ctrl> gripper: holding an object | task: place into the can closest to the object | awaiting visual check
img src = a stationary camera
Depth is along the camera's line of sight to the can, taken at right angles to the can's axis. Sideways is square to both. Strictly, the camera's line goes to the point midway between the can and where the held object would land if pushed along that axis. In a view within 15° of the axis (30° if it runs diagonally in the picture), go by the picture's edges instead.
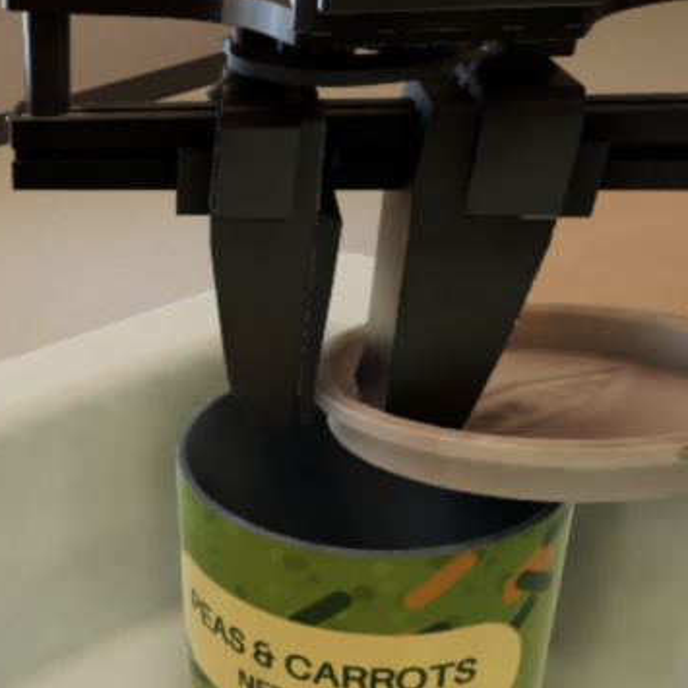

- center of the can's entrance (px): [365, 443]
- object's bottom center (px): [525, 420]
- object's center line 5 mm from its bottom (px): [528, 389]
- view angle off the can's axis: 59°
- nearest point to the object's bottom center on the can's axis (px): [368, 403]
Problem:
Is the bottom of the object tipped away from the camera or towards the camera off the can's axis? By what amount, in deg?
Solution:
8° towards
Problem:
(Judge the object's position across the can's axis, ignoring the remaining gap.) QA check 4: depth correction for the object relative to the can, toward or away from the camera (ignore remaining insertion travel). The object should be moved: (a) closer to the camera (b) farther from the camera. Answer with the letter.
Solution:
b
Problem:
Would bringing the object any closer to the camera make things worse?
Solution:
Yes
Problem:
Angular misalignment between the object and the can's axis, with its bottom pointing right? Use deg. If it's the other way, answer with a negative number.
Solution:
2
